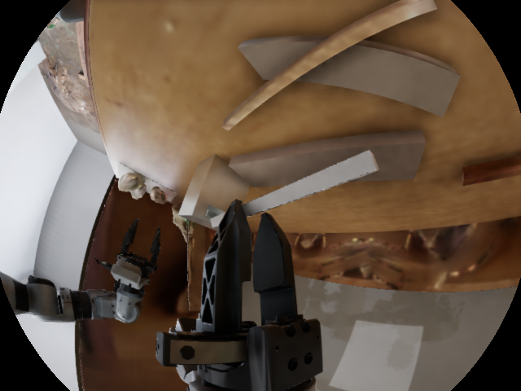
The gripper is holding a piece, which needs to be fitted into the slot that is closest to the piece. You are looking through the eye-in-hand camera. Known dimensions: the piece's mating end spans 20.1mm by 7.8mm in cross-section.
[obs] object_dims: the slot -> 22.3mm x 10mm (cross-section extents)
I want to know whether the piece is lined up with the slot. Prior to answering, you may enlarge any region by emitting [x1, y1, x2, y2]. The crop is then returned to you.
[190, 170, 290, 270]
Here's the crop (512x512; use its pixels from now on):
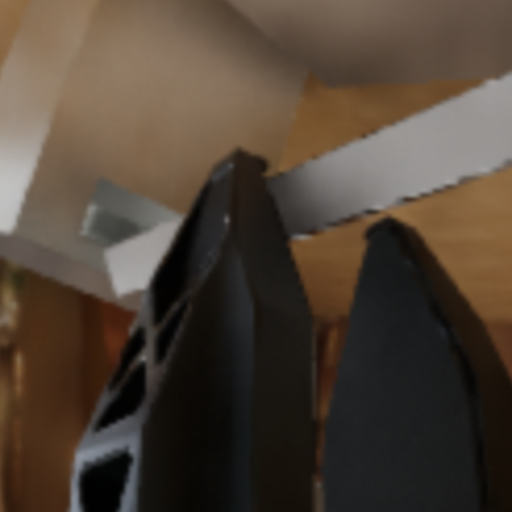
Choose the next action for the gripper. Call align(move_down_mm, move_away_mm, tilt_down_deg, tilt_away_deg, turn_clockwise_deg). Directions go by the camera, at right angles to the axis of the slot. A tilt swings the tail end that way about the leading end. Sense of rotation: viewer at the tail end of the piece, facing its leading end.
align(-5.1, -2.0, 11, 3, 33)
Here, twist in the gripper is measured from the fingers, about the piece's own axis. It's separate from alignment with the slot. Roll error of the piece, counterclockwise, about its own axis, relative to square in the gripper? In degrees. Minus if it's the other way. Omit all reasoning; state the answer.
31
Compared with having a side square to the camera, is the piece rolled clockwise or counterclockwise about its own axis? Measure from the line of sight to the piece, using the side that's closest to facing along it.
Clockwise
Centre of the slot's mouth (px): x=144, y=229
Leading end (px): x=159, y=260
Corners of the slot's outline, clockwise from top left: x=99, y=175, x=203, y=225, x=187, y=279, x=79, y=232
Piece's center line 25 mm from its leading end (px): x=238, y=230
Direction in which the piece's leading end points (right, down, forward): [-0.63, 0.28, 0.72]
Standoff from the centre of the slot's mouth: 0.18 cm
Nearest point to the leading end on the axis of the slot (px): x=149, y=229
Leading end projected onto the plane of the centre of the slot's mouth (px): x=153, y=259
